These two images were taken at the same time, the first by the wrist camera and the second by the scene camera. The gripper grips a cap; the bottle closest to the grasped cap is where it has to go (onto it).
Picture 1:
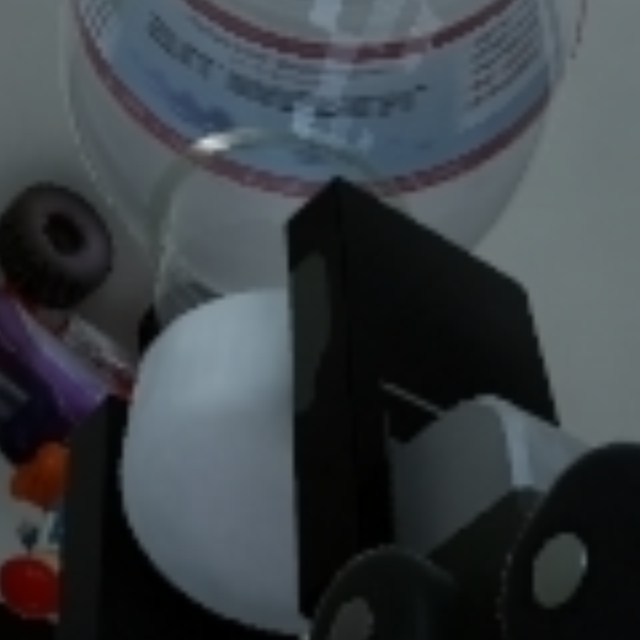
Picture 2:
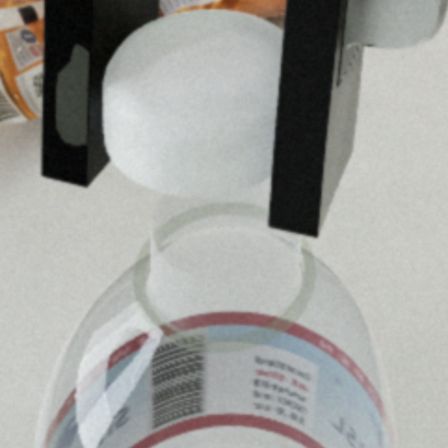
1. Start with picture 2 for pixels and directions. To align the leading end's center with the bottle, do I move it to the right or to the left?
Right
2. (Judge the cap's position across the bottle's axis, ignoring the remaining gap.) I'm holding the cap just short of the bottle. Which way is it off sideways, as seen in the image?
Left.
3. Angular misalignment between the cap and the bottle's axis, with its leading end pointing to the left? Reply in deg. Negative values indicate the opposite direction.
-1
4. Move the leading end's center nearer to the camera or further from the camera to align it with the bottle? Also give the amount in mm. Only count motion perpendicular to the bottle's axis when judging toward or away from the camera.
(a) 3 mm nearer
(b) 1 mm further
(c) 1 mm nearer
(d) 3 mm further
a
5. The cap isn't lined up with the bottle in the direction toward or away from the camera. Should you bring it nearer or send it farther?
Nearer
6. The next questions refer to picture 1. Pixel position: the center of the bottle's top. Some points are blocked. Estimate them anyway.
(270, 314)
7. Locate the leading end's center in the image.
(295, 416)
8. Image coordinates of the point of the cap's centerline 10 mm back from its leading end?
(284, 504)
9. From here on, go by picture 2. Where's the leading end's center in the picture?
(207, 125)
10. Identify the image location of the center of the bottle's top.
(228, 219)
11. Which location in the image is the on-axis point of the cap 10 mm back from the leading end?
(207, 69)
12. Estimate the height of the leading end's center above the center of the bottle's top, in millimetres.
15 mm
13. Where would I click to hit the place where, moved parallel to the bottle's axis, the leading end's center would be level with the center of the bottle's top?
(204, 206)
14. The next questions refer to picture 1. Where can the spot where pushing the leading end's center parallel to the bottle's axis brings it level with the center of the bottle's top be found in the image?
(308, 296)
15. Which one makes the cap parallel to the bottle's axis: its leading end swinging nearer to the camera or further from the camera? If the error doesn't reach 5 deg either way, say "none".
none
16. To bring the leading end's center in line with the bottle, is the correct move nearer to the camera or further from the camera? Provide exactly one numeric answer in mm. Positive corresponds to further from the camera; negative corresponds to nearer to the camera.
3
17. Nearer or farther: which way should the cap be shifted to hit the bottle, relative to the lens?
Farther
